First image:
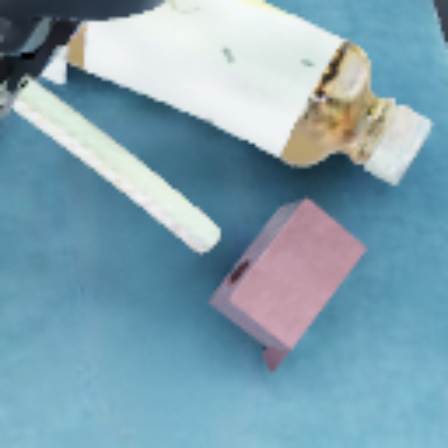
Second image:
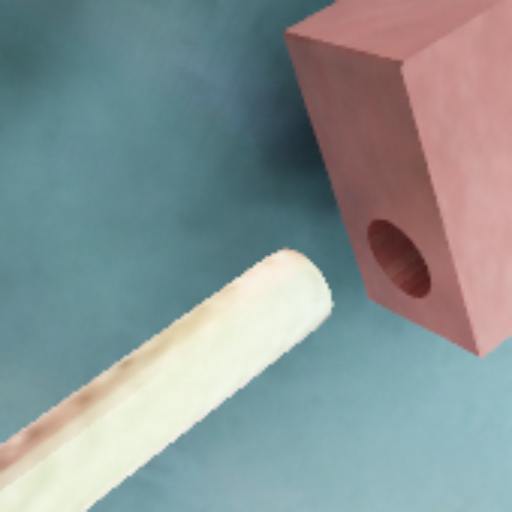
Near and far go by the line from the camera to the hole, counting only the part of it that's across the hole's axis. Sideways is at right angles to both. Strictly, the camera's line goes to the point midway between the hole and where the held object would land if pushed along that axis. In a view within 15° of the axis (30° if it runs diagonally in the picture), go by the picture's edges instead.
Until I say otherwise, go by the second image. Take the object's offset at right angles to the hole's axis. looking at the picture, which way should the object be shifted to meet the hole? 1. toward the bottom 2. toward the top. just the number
1
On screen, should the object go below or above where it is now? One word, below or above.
below
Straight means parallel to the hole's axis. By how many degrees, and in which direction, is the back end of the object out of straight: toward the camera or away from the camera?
6°, toward the camera
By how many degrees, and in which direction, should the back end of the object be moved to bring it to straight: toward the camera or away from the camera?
6°, away from the camera
